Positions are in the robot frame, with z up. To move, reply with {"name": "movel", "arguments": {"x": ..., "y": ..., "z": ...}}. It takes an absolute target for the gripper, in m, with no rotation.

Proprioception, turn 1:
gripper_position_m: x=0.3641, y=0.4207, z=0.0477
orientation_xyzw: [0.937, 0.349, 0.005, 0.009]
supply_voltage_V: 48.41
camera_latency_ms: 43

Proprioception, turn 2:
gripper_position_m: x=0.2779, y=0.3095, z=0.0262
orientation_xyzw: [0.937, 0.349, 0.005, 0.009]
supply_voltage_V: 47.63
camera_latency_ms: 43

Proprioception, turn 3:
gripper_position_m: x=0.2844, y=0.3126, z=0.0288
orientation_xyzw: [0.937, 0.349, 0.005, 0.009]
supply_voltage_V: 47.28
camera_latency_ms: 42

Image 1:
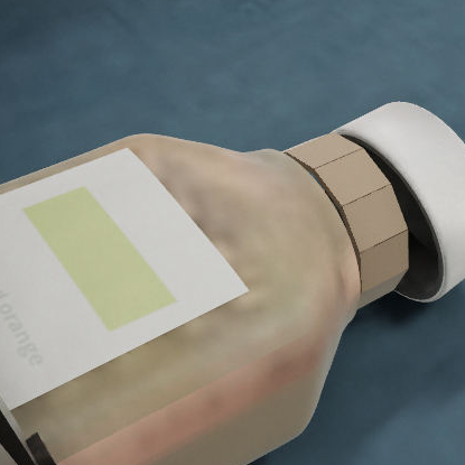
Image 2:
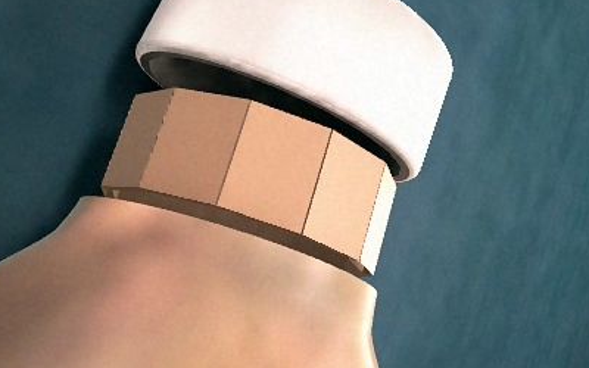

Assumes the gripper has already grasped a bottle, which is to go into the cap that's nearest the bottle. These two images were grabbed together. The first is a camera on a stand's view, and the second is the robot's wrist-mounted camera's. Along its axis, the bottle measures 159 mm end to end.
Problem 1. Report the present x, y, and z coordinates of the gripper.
x=0.2844, y=0.3126, z=0.0288
